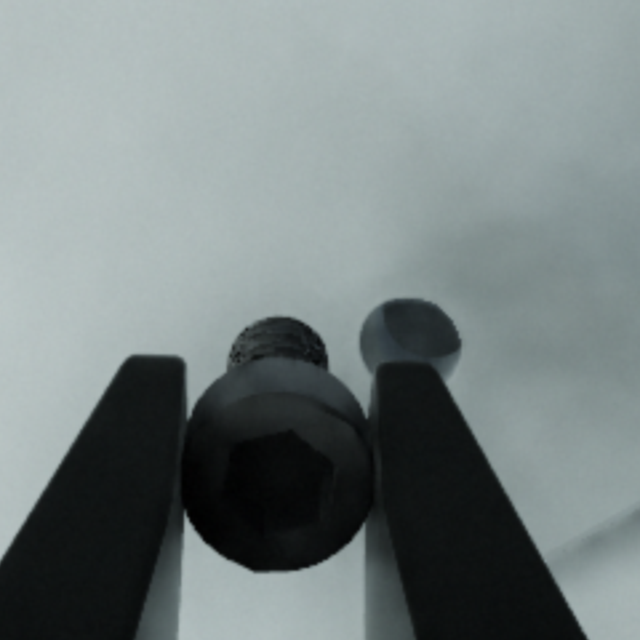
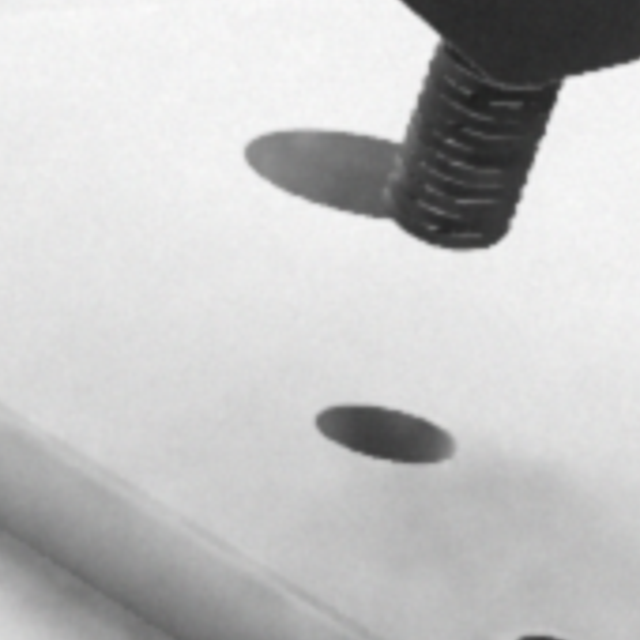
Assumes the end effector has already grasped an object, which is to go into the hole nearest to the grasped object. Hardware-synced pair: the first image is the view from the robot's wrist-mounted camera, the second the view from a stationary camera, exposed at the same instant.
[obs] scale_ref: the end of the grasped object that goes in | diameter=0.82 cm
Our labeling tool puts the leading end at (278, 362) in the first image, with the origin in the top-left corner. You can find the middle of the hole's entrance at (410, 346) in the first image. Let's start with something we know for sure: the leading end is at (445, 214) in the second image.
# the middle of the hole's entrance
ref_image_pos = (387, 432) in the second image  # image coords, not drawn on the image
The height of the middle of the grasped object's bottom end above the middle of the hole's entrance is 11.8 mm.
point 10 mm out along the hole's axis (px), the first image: (386, 387)
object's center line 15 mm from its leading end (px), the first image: (277, 421)
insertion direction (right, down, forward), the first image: [0.24, -0.30, 0.92]
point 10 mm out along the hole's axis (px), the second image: (419, 284)
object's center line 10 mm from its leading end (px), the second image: (490, 88)
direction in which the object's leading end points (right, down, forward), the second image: [-0.31, 0.79, 0.53]
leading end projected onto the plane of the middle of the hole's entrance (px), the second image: (407, 386)
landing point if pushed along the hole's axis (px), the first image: (313, 317)

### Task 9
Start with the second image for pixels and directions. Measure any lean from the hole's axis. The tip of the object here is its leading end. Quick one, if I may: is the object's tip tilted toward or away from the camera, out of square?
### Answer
Away

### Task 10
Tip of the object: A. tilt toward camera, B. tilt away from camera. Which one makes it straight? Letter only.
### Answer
A

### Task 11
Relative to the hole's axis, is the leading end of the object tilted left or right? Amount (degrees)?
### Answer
6 degrees left

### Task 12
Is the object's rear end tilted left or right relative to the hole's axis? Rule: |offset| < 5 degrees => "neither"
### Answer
right

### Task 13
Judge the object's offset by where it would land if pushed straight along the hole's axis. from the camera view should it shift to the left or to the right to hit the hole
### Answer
to the left

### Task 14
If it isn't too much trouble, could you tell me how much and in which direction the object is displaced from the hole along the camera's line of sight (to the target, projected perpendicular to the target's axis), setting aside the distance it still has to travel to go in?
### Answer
9.0 mm away from the camera

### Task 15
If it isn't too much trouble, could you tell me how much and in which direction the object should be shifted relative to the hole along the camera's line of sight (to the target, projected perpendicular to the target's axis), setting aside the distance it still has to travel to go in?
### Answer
9.0 mm toward the camera

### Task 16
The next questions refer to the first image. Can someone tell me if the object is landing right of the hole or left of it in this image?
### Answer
It's landing left of it.

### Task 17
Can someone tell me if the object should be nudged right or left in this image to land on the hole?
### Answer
It should be nudged right.
